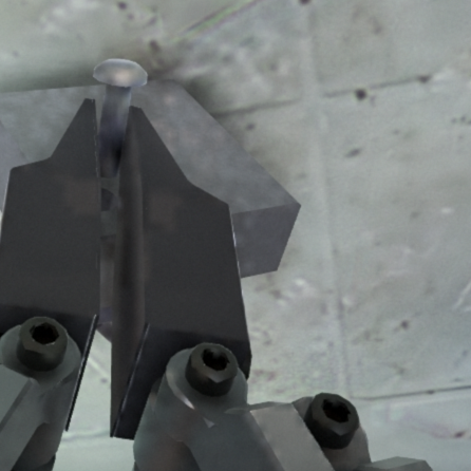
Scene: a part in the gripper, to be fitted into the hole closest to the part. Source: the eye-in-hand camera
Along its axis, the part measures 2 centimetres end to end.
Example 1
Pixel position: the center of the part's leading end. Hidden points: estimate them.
(106, 172)
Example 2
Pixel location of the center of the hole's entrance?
(97, 199)
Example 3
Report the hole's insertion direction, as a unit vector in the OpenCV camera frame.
[-0.19, 0.85, 0.49]
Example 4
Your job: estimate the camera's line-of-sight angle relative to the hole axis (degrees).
55
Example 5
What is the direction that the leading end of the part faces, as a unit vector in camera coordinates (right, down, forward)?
[-0.13, 0.93, 0.35]
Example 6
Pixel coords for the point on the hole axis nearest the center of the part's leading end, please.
(100, 188)
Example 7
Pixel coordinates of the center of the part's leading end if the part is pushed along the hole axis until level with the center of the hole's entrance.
(103, 182)
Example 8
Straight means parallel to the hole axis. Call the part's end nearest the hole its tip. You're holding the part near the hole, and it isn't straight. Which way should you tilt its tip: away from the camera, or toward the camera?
away
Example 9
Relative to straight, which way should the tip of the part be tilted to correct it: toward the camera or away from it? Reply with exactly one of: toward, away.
away
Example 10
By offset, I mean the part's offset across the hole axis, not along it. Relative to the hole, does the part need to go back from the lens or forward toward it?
Forward toward the lens, 5.2 mm.
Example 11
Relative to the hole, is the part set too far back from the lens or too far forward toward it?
Too far back from the lens, 5.2 mm.
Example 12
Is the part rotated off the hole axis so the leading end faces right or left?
Right
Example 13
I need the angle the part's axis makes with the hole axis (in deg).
10
